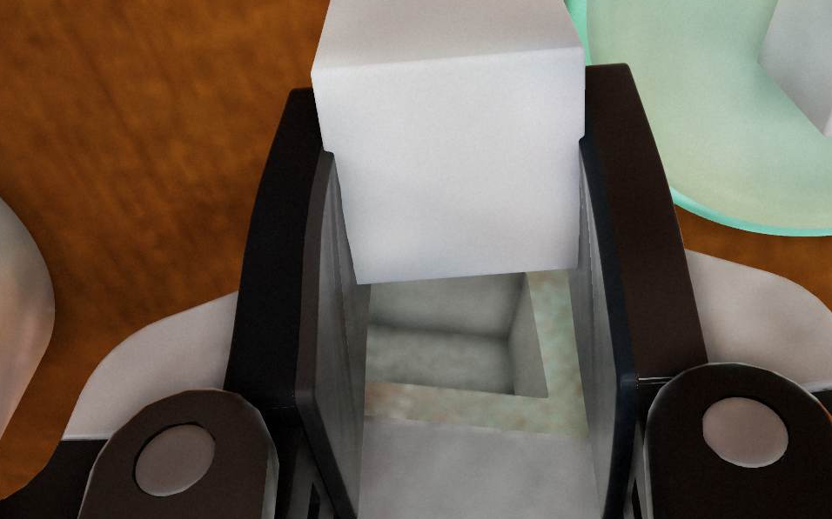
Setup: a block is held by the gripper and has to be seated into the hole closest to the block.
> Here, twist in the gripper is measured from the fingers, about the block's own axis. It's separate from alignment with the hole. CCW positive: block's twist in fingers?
+2°

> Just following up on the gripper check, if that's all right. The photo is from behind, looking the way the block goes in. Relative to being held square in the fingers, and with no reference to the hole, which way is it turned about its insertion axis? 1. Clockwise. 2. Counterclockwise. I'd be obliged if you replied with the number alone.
2

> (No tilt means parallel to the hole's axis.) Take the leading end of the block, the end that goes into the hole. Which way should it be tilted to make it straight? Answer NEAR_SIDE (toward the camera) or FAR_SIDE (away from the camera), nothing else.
NEAR_SIDE

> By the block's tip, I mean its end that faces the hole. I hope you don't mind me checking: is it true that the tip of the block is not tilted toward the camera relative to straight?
Yes

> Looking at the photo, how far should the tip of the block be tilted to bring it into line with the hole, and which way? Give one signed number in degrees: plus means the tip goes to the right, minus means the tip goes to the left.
-14°

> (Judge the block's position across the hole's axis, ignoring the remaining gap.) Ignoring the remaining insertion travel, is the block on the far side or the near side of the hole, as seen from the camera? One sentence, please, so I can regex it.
It is on the near side.

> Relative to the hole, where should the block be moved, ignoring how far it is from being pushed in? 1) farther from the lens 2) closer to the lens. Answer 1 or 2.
1

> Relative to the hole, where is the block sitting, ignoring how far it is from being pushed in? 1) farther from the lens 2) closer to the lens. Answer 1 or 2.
2

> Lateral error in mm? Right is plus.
-1.0 mm
